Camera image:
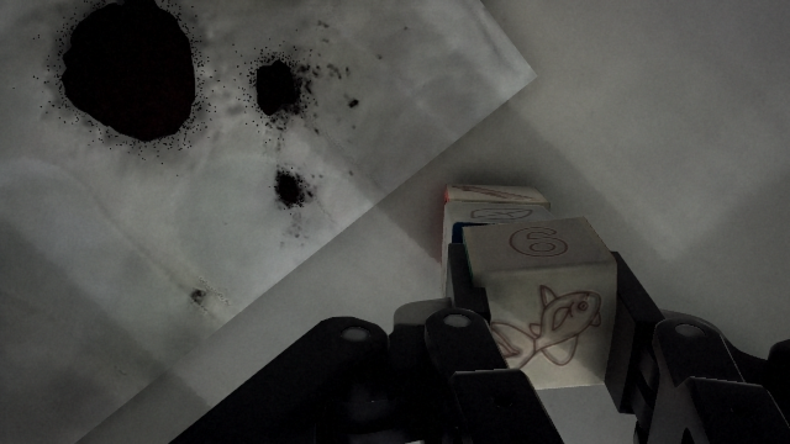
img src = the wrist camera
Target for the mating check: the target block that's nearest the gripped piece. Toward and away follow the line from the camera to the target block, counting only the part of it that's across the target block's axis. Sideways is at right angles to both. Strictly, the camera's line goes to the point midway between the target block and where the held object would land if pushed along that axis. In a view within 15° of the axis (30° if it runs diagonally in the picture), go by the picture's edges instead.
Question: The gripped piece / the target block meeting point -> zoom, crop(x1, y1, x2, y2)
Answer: crop(360, 170, 610, 420)
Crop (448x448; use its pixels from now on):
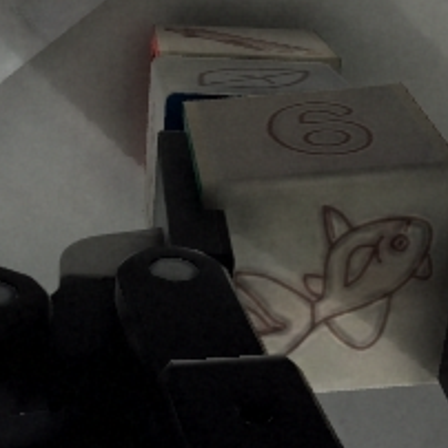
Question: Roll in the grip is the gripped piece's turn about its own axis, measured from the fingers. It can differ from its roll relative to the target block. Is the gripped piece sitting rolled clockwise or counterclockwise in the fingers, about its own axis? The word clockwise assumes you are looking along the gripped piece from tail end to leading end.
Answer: Counterclockwise
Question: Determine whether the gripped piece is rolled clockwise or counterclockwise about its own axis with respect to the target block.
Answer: Counterclockwise
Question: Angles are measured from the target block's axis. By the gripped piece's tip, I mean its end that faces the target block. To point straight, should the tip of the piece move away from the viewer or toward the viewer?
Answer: away
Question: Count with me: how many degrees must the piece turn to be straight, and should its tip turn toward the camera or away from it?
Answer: 6 degrees, away from the camera.
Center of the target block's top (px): [263, 196]
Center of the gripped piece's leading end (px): [294, 188]
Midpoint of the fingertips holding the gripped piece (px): [299, 205]
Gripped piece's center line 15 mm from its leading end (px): [312, 234]
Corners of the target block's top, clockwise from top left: [165, 92], [378, 102], [358, 297], [153, 287]
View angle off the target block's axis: 19°
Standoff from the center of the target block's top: 1.8 mm
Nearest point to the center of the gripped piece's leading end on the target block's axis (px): [265, 200]
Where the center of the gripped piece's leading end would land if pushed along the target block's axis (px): [292, 184]
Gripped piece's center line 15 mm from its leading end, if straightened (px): [313, 221]
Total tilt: 7°
